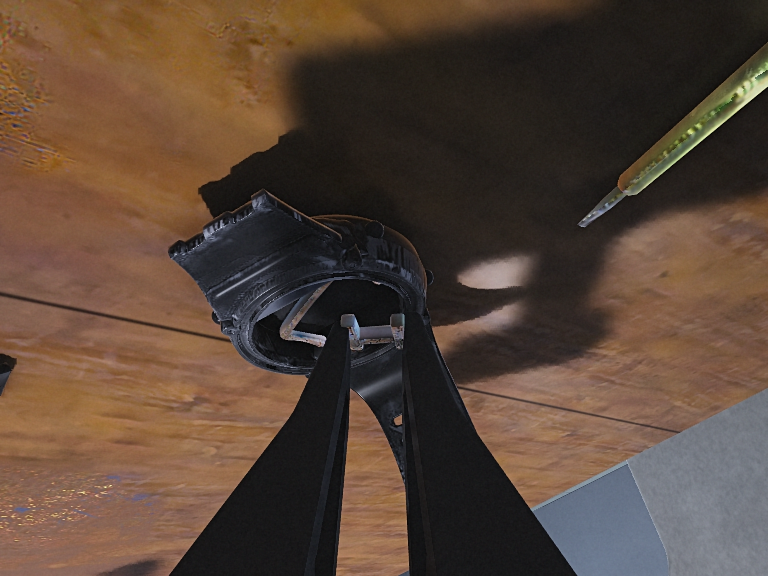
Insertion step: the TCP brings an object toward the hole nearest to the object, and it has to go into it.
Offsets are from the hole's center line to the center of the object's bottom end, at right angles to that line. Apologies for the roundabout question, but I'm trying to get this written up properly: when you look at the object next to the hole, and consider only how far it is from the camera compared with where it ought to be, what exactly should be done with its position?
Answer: Move it farther from the camera

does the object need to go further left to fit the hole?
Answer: yes

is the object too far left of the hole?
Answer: no

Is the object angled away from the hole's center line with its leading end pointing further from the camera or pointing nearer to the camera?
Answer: nearer

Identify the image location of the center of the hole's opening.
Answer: (331, 326)

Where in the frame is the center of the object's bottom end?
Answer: (376, 325)

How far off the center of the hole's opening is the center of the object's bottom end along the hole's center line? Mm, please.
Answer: 3.1 mm

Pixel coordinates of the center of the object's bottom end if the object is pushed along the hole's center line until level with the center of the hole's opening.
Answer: (373, 314)
